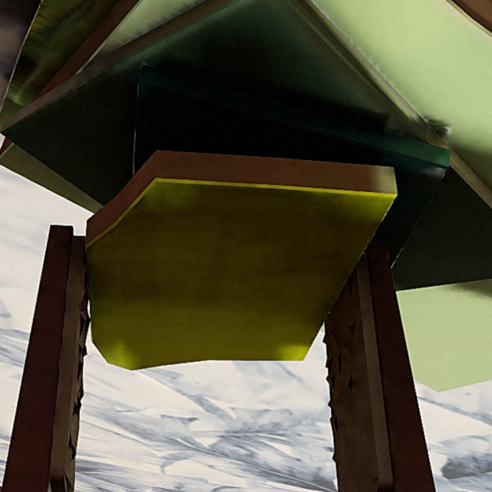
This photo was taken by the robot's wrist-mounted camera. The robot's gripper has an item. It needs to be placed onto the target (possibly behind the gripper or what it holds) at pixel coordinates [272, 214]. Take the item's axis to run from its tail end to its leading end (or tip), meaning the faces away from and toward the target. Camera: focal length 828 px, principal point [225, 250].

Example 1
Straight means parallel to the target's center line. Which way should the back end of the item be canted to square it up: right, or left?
It should be canted left.

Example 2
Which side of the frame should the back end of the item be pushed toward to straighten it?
Left

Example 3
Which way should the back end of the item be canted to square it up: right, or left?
It should be canted left.

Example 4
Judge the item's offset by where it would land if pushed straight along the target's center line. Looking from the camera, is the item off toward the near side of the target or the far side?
Far side

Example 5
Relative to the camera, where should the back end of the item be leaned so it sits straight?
Away from the camera

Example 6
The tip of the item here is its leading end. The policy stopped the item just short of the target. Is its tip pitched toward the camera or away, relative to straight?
Its tip is pitched away from the camera.

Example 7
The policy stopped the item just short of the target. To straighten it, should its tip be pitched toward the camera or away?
Its tip should be pitched toward the camera.

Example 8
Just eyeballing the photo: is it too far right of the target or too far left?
It's too far left.
